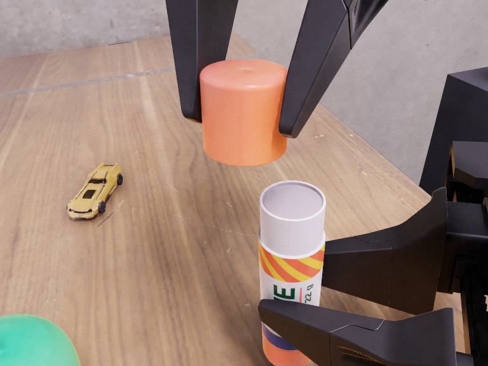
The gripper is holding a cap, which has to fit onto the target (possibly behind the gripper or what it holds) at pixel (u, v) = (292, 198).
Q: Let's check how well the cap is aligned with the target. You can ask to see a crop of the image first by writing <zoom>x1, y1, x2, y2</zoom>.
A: <zoom>100, 0, 360, 260</zoom>
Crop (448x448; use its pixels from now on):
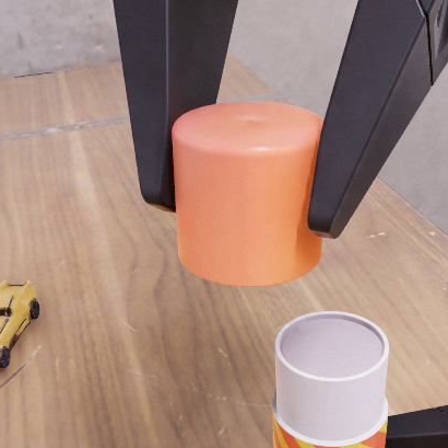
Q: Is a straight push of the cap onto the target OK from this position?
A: No. Swing the cap's back end 3.0 degrees left, pivoting on its lower end. Move the cap 16 mm right and 4 mm farther from the camera. Then slide it straight on.
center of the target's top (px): (331, 342)
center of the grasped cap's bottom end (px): (249, 250)
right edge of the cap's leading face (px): (321, 252)
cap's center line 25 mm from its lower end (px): (250, 120)
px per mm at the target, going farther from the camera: 2.8
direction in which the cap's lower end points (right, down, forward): [0.00, 0.84, 0.55]
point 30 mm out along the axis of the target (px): (334, 218)
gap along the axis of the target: 25 mm
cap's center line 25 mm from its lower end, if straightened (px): (242, 122)
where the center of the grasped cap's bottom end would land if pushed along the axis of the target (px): (256, 354)
